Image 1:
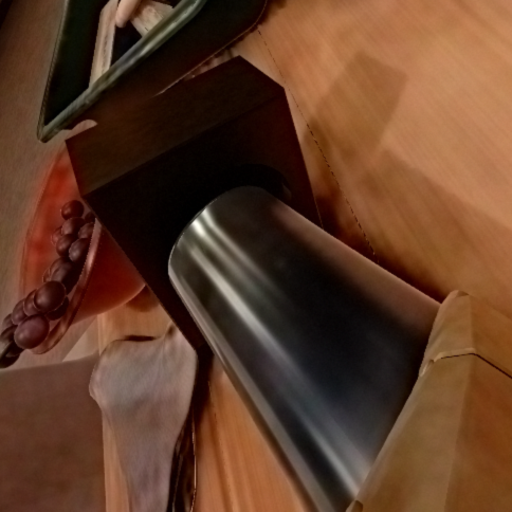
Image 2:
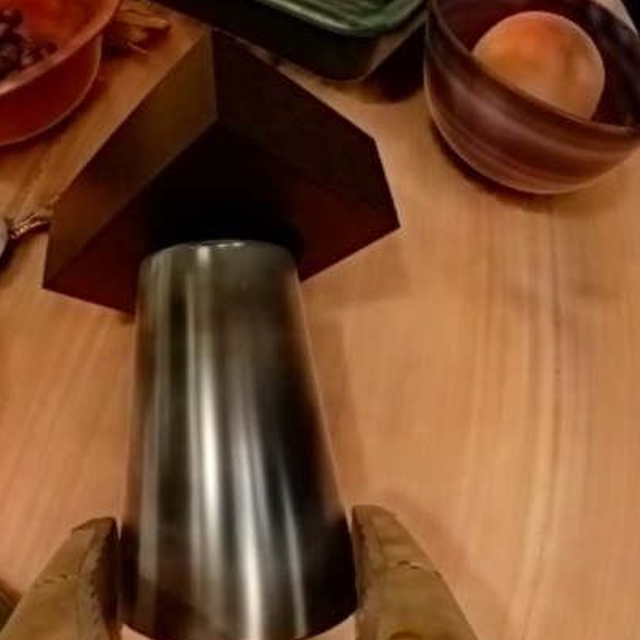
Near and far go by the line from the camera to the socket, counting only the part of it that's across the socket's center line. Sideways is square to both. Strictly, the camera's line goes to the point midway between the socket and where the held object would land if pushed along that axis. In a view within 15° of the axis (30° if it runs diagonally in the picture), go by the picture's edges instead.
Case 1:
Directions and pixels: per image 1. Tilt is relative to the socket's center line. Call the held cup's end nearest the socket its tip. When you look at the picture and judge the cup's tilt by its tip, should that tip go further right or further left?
The tip should go further right.
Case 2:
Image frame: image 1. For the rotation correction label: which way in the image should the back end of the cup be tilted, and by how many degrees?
Left, 8.8°
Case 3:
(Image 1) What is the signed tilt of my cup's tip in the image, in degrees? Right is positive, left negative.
-8.8°
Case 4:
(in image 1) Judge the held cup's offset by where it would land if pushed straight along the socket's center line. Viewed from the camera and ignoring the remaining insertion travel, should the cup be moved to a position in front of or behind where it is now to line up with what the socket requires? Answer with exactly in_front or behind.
behind
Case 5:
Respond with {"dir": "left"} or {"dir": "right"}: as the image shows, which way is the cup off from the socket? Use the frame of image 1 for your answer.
{"dir": "left"}
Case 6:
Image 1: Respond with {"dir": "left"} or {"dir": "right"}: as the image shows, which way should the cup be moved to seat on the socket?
{"dir": "right"}
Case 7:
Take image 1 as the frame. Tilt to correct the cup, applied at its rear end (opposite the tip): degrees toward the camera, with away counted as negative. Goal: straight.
12.5°
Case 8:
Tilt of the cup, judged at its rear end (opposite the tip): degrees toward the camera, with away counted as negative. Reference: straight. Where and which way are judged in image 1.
-12.5°
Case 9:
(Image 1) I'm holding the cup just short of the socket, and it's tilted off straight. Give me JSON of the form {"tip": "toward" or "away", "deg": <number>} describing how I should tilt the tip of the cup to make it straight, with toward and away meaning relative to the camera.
{"tip": "away", "deg": 12.5}
